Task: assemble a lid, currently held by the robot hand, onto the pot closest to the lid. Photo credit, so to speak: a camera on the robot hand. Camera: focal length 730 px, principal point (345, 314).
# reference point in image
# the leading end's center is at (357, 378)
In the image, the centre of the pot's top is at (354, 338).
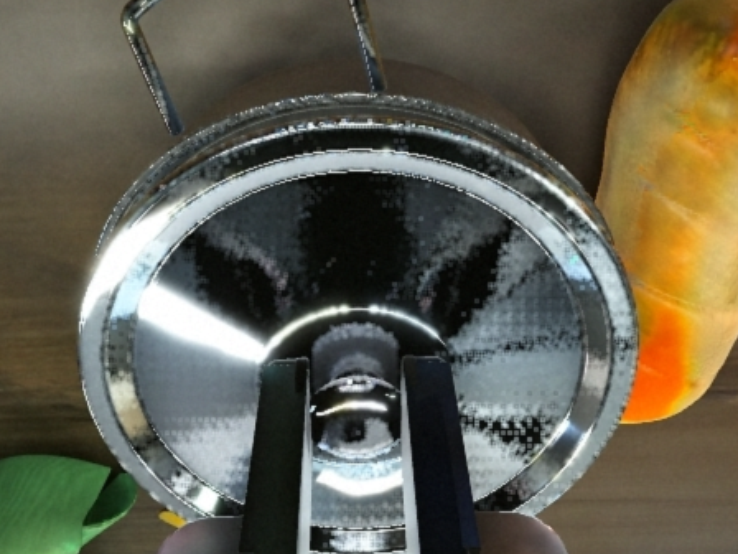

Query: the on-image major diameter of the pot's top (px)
535 px
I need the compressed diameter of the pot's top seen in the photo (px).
398 px
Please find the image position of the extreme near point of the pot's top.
(359, 91)
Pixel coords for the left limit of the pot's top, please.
(95, 333)
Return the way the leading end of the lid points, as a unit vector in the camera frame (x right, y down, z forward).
[0.00, -0.55, 0.83]
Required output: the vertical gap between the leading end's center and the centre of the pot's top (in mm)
10.3 mm
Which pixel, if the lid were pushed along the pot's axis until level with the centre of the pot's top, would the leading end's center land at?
(357, 339)
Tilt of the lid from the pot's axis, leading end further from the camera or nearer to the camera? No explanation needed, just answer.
Further
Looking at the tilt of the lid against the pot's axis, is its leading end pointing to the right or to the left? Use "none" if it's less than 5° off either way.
none
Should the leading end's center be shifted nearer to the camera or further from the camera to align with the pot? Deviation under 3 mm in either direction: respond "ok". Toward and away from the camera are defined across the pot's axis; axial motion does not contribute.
ok
